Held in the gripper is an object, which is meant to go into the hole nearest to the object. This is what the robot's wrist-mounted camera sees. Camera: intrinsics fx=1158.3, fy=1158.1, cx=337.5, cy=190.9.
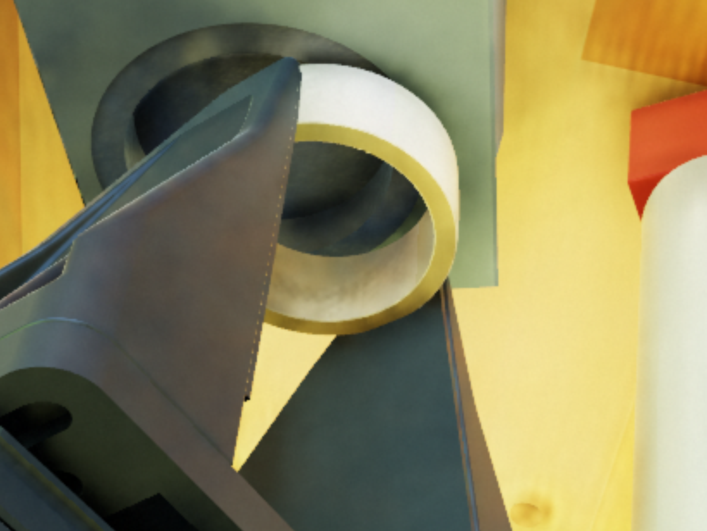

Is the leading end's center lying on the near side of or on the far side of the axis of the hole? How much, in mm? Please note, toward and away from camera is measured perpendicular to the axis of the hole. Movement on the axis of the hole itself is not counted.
1.5 mm to the near side
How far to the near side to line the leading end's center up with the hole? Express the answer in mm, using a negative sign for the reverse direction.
-1.5
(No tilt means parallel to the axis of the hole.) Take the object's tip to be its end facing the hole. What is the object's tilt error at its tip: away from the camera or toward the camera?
The tip is off by 5° away from the camera.
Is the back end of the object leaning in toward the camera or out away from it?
toward
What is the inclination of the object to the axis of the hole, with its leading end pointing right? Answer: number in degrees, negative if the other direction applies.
+4
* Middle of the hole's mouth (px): [258, 163]
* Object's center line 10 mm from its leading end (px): [322, 214]
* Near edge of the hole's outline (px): [264, 53]
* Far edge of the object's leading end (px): [317, 270]
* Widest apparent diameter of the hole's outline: 269 px
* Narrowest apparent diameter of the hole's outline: 202 px
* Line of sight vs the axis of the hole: 41 degrees
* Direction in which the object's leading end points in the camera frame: [0.08, -0.60, 0.79]
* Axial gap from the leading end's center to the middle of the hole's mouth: 3.0 mm
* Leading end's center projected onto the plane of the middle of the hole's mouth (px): [328, 161]
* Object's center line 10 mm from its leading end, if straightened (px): [325, 219]
